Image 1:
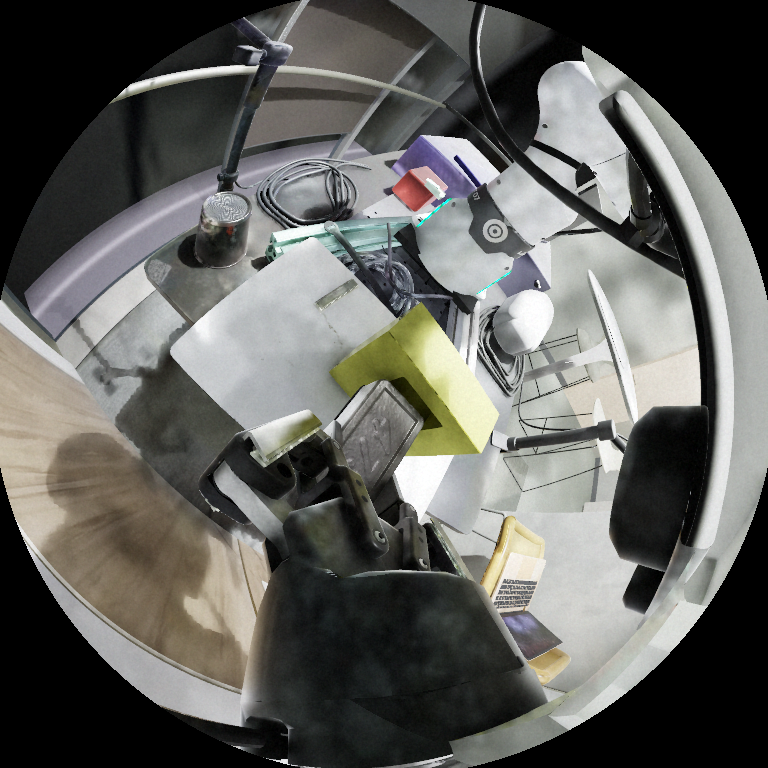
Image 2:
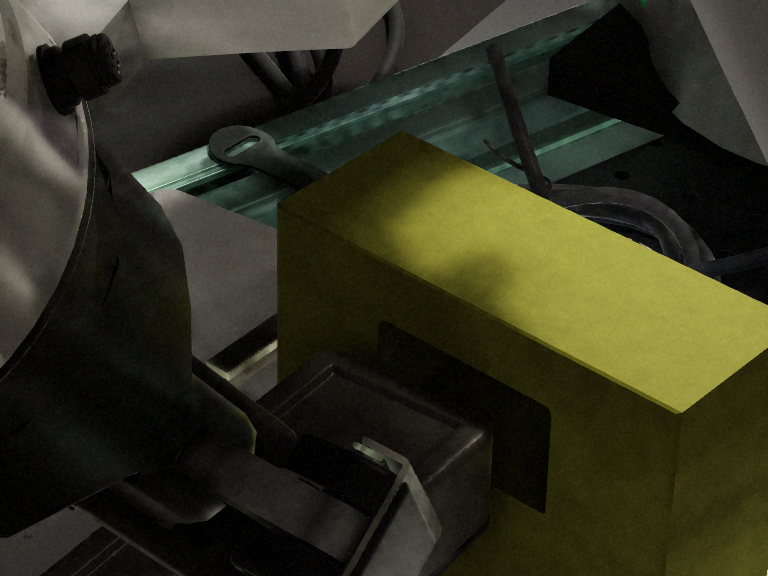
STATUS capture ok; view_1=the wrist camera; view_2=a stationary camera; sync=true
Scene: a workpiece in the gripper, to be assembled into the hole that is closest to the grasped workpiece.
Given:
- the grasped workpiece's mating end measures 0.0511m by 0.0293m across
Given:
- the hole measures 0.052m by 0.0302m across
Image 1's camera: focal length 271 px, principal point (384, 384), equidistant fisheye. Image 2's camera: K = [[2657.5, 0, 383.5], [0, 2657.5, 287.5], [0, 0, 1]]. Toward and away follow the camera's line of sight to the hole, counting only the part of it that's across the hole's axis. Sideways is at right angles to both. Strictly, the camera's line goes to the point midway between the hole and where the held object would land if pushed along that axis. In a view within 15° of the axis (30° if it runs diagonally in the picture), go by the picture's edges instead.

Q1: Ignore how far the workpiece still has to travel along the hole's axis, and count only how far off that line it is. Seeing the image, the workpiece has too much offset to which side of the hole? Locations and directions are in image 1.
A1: The left
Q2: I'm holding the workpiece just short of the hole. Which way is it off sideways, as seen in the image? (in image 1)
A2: Left.
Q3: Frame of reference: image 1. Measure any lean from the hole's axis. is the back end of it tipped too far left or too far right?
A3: right
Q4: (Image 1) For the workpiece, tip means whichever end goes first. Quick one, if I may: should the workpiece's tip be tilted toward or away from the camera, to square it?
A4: Away
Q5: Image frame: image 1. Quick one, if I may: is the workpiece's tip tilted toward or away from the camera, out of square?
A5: Toward
